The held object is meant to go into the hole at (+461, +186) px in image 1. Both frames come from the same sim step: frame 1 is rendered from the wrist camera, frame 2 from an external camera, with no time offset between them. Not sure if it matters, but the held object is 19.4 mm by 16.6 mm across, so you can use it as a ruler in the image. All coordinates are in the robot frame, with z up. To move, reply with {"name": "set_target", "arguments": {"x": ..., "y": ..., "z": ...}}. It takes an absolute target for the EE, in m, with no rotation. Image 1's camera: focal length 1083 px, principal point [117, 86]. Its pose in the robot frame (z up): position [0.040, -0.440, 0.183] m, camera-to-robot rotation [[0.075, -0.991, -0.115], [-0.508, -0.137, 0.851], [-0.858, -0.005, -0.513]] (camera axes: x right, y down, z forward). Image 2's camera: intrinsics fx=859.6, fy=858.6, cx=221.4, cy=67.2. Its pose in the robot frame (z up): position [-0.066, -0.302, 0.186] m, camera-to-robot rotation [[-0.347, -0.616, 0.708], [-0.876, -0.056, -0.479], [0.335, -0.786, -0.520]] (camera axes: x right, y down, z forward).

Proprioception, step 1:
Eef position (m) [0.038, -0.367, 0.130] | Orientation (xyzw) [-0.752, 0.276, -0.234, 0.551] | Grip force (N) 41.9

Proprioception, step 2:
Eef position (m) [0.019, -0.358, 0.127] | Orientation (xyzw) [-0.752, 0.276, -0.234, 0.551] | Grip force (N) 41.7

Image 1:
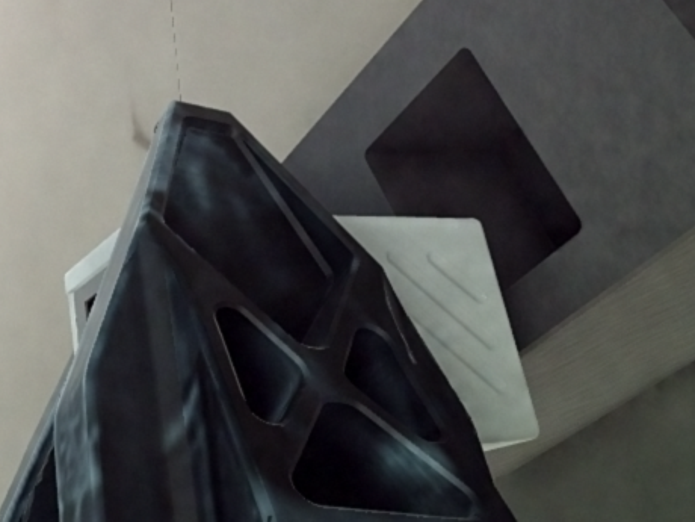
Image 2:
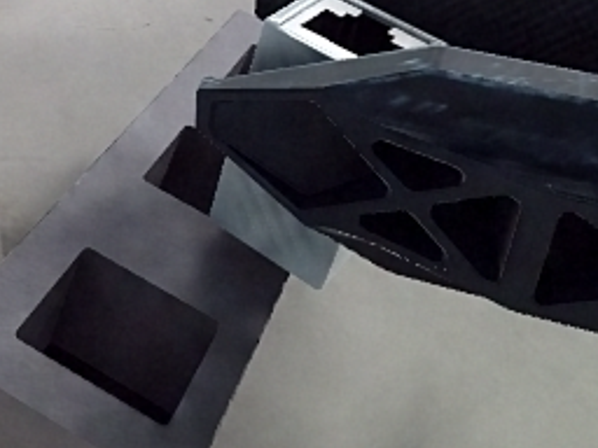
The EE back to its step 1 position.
{"name": "set_target", "arguments": {"x": 0.038, "y": -0.367, "z": 0.130}}
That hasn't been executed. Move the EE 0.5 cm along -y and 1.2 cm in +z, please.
{"name": "set_target", "arguments": {"x": 0.019, "y": -0.363, "z": 0.139}}
